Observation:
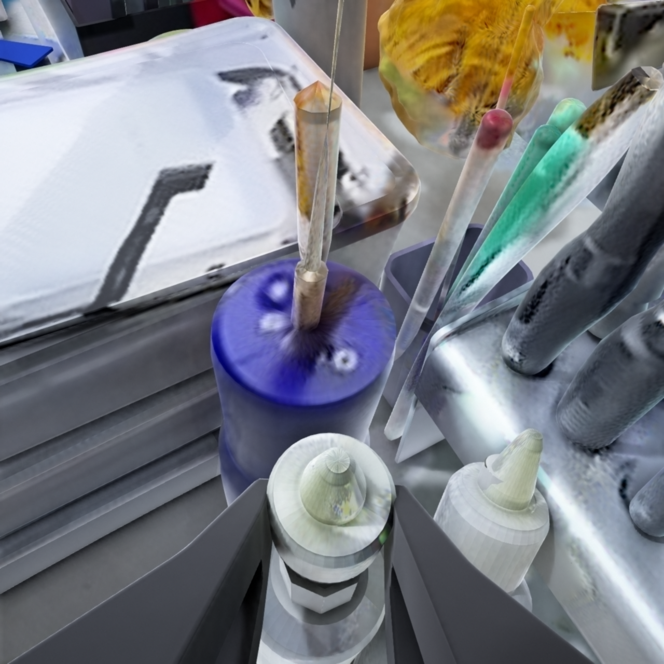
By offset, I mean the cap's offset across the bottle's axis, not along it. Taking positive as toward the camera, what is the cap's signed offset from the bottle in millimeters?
-3.7 mm

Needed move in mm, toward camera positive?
3.7 mm

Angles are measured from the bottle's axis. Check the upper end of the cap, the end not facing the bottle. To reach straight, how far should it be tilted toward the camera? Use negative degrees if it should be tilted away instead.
-4°

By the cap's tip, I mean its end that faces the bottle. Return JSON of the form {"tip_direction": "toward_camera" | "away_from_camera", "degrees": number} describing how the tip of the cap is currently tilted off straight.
{"tip_direction": "away_from_camera", "degrees": 4}

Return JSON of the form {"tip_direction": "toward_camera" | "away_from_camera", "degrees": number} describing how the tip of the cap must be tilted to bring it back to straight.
{"tip_direction": "toward_camera", "degrees": 4}
